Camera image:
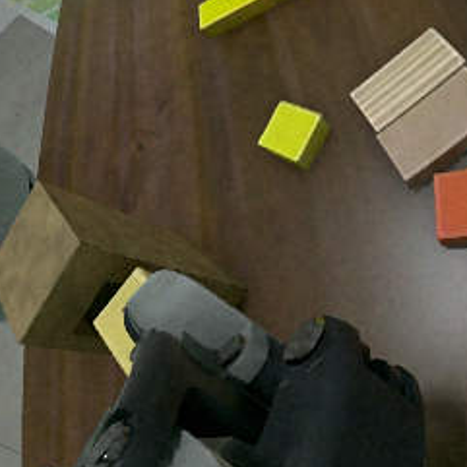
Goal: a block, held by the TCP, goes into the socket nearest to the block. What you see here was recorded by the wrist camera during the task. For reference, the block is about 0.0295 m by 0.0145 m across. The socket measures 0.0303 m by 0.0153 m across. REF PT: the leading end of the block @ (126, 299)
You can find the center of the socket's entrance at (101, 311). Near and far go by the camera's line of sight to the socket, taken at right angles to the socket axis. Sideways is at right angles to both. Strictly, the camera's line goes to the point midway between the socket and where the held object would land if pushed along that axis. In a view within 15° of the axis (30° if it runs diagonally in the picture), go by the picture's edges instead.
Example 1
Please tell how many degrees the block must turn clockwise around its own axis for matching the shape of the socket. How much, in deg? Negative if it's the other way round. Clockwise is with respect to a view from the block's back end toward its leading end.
-8
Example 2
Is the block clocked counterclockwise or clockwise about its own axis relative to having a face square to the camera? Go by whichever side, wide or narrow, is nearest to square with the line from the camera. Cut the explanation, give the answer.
Counterclockwise
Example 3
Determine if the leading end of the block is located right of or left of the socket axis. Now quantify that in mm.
11 mm right
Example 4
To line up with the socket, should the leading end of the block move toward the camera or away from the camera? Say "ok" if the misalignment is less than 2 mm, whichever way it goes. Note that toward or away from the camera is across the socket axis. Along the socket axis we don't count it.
Away
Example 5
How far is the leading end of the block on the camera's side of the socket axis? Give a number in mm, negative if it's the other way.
10
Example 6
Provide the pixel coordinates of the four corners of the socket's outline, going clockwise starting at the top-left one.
(105, 280), (132, 287), (98, 338), (70, 334)
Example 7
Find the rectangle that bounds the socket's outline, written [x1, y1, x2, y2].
[70, 280, 132, 338]
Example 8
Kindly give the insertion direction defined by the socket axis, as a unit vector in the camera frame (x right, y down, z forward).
[-0.48, -0.43, 0.76]
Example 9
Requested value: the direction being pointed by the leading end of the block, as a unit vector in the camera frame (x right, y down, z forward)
[-0.47, -0.40, 0.78]
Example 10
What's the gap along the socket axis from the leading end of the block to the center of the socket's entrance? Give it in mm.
11 mm
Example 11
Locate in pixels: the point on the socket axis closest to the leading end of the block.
(113, 328)
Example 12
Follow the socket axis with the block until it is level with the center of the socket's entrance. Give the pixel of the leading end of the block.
(113, 283)
